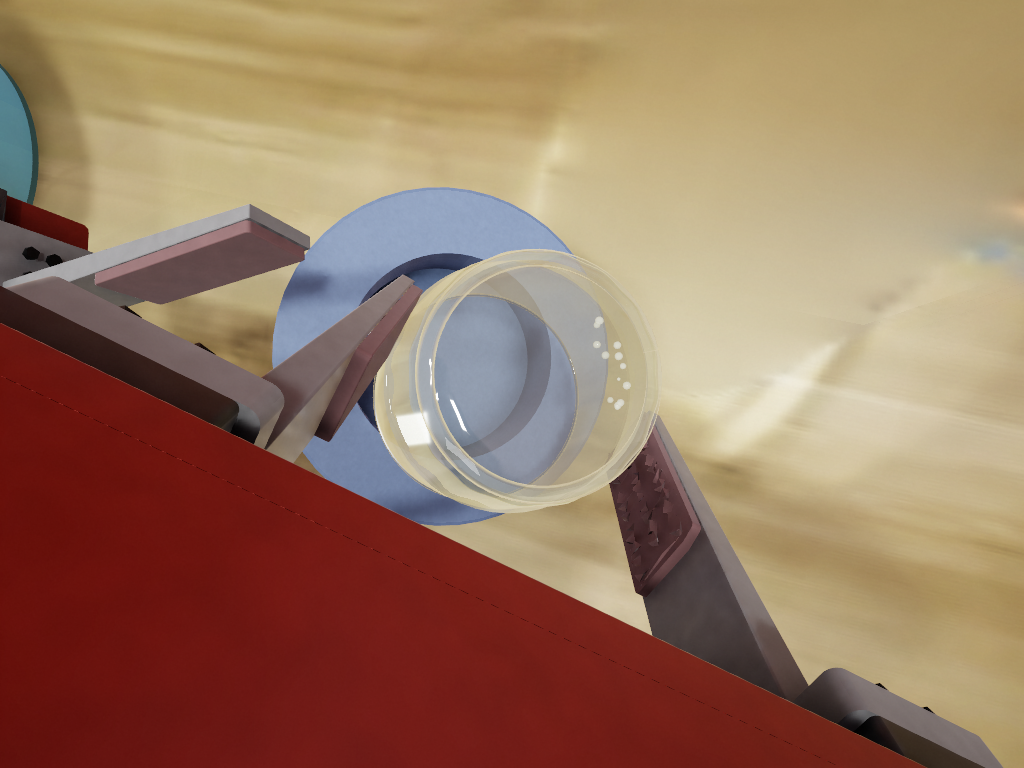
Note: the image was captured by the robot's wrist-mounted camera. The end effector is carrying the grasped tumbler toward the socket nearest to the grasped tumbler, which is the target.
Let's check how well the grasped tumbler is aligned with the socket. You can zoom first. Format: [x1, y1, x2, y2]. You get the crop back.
[180, 170, 640, 630]
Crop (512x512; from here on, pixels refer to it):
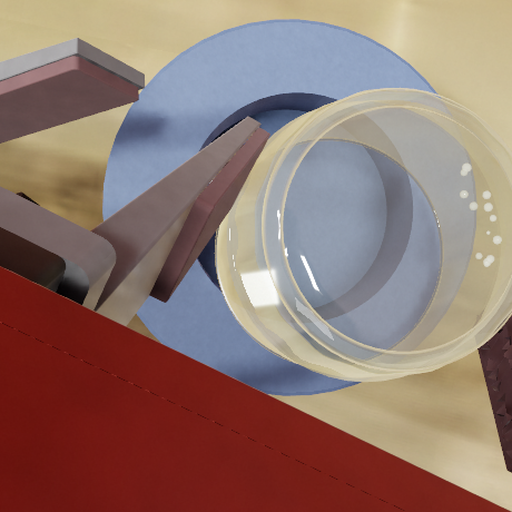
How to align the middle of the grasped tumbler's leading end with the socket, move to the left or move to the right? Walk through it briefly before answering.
Leading end at [333, 251], socket at [304, 208]
Gap along the axis ≈ 10.1 mm
Pushed straight in, it lands at [327, 250]
Its miss has a component of 23.1 px to the right
Scale that way ≈ 2.96 px/mm
Offset = 23.1 / 2.96 = 7.8 mm
So: left
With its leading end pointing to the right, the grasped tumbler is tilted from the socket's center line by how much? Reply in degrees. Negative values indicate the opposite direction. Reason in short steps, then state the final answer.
Leading end at [333, 251]
50 mm back along its center line: [368, 239]
If it were straight, that would be at [375, 257]
The difference has a component of 7.1 px to the left
At about 3.9 px/mm, that's 7.1 / 3.9 = 1.8 mm
Its back end leans asin(1.8 / 50) = 2° that way, so its leading end points to the right
So: 2
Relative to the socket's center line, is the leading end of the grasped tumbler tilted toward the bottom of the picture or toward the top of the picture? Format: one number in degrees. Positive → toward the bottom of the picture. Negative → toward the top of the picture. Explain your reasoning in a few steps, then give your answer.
Leading end at [333, 251]
50 mm back along its center line: [368, 239]
If it were straight, that would be at [375, 257]
The difference has a component of 17.5 px toward the top of the picture
At about 4.05 px/mm, that's 17.5 / 4.05 = 4.3 mm
Its back end leans asin(4.3 / 50) = 5° that way, so its leading end points toward the bottom of the picture
So: 5
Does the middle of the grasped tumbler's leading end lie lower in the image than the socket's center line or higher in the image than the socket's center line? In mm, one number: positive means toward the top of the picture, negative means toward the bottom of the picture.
-14.1
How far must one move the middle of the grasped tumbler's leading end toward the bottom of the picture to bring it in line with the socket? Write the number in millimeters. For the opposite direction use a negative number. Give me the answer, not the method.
-14.1
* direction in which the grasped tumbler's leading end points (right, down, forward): [-0.23, 0.08, 0.97]
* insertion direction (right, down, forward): [-0.26, -0.01, 0.96]
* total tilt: 5 degrees
